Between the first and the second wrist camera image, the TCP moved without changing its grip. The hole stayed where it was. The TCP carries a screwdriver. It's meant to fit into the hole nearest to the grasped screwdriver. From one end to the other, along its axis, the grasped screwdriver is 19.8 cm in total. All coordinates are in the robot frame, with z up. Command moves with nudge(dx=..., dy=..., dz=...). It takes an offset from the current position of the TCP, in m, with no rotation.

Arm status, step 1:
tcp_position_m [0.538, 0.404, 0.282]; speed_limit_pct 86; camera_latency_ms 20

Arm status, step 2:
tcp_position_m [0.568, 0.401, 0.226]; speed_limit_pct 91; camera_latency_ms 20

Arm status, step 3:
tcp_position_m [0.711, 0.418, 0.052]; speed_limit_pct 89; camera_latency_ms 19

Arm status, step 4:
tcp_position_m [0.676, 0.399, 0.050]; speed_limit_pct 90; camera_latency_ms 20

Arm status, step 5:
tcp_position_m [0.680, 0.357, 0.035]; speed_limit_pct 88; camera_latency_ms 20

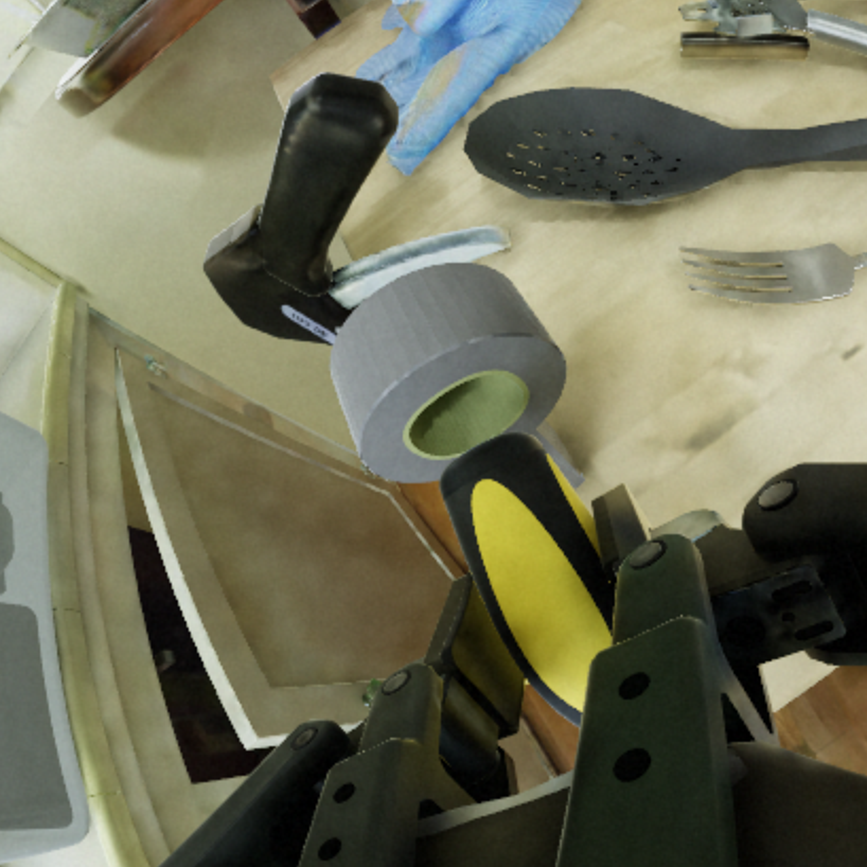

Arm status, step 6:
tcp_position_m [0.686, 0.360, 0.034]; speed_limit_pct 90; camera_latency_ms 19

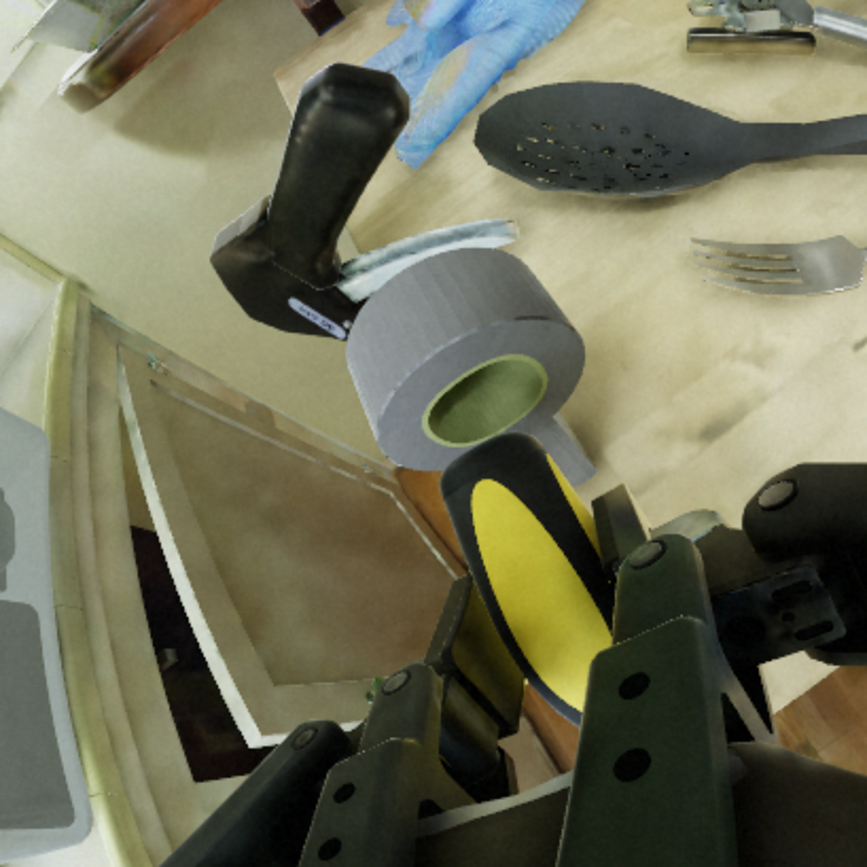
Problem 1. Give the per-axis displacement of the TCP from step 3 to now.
[-0.025, -0.058, -0.018]
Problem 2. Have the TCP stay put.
nudge(dx=0.000, dy=0.000, dz=0.000)
